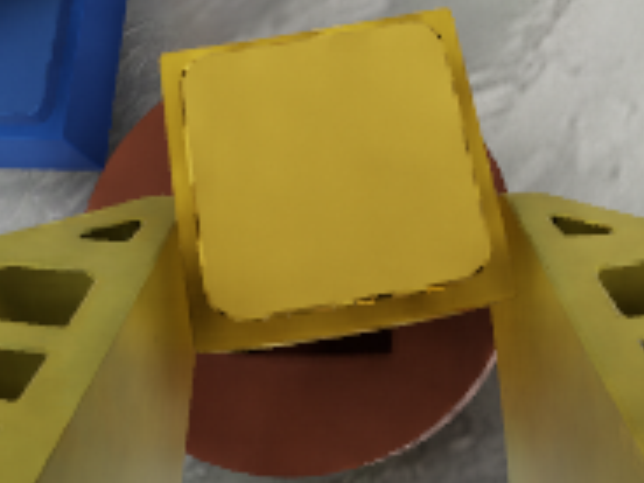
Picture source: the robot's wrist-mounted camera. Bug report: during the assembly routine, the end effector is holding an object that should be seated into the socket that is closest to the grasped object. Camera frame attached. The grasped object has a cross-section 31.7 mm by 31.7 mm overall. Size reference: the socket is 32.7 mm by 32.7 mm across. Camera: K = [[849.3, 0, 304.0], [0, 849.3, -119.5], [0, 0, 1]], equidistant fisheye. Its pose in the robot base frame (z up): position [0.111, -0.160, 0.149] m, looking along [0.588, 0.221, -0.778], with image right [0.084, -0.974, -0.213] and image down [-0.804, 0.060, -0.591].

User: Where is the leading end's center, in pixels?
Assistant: (333, 227)

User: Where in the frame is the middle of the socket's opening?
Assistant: (283, 251)

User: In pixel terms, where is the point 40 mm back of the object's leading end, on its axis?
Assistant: (330, 171)

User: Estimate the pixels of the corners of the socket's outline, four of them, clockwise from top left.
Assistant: (190, 156), (388, 147), (391, 354), (176, 352)

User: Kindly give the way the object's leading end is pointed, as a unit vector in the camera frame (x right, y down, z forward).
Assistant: [0.04, 0.52, 0.85]

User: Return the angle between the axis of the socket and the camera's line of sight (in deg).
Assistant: 18.2°

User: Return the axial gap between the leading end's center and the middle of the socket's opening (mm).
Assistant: 8.7 mm

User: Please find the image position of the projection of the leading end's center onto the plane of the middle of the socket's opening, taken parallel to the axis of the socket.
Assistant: (343, 240)

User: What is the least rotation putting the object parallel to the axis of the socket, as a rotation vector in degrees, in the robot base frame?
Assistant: [-11, 5, 0]

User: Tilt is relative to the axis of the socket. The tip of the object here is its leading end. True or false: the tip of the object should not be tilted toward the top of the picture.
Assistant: True

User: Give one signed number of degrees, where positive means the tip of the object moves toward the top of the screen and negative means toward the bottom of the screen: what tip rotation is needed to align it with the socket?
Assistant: -6.0

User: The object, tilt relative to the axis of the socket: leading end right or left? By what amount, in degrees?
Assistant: Left, 10.0°

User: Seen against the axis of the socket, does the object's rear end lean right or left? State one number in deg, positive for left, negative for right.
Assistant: -10.0

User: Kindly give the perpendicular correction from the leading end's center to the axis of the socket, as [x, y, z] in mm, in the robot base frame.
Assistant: [-2.2, 9.1, 0.0]

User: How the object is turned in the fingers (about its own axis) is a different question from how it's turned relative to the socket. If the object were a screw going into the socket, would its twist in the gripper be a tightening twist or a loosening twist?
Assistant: It would be a loosening twist of 9.9 degrees.

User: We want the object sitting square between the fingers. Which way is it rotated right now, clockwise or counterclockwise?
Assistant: Right now it's rotated counterclockwise, by 9.9°.

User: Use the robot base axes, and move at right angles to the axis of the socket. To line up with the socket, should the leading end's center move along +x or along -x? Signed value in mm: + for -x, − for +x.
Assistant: 2.2

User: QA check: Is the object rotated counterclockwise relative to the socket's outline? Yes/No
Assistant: Yes

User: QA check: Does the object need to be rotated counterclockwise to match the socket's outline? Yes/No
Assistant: No
